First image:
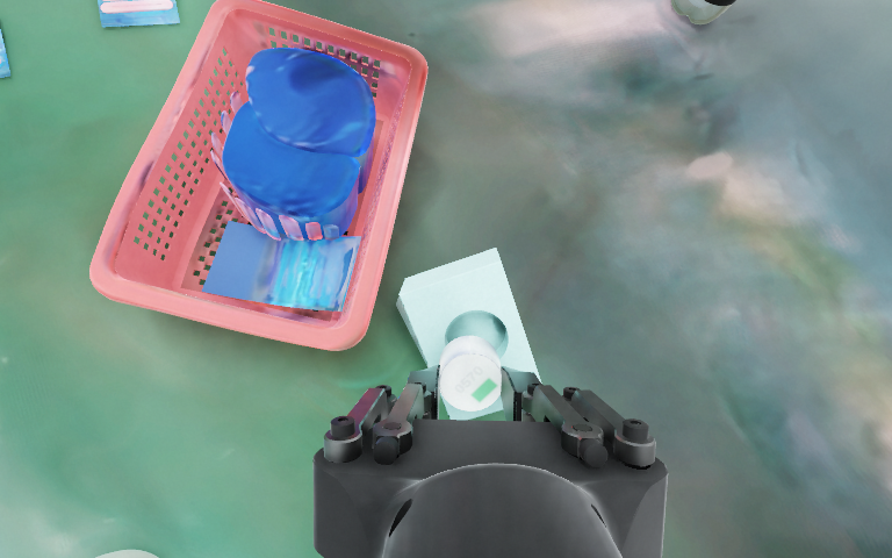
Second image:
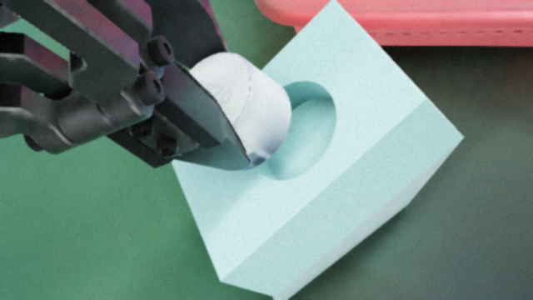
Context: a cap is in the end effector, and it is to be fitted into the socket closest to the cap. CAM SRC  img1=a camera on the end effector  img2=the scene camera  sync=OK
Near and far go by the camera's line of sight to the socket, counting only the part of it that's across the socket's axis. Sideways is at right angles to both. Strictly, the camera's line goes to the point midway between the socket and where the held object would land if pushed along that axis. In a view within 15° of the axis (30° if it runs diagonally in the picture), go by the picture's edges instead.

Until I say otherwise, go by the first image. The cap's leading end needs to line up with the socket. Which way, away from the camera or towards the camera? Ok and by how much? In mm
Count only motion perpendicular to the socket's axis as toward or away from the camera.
10 mm towards

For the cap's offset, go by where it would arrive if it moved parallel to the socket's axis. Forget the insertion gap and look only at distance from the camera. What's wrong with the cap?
Too far from the camera.

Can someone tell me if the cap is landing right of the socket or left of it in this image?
It's landing left of it.

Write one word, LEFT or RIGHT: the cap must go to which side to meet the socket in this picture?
RIGHT

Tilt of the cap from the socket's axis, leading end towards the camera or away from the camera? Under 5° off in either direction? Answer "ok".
ok

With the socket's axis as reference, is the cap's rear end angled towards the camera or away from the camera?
towards
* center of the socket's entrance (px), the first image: (476, 340)
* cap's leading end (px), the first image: (469, 363)
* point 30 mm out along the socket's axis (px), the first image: (478, 367)
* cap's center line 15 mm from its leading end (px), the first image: (470, 376)
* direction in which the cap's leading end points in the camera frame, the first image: [0.02, -0.25, 0.97]
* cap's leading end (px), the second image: (250, 125)
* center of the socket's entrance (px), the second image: (290, 129)
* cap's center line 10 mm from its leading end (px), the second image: (231, 112)
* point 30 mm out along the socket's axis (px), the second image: (230, 90)
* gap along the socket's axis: 7 mm
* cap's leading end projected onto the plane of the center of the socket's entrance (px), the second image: (263, 132)
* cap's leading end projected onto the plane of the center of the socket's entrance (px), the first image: (468, 357)
